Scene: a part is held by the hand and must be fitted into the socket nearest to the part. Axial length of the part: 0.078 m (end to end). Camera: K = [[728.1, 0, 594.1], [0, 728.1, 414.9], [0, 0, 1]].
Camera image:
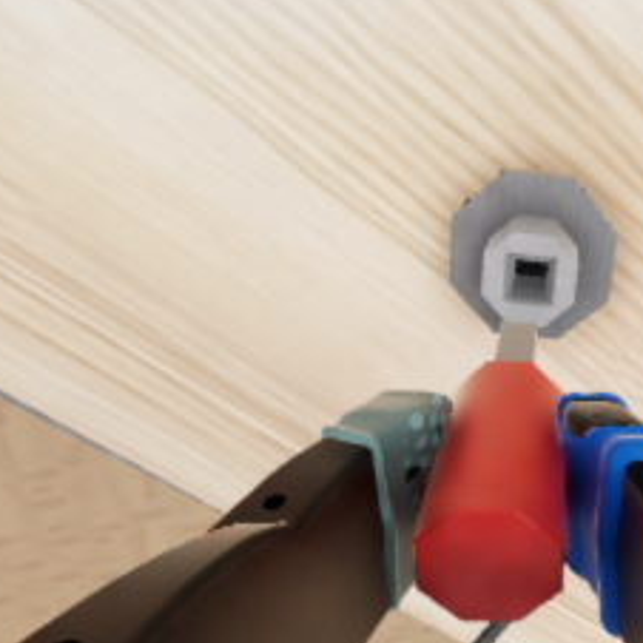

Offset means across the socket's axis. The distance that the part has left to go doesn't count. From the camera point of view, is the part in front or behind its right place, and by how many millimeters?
Behind, 3.3 mm

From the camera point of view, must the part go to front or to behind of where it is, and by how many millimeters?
To front, 3.3 mm

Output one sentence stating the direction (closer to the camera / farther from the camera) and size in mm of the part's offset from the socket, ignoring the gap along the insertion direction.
The part is 3.3 mm farther from the camera.
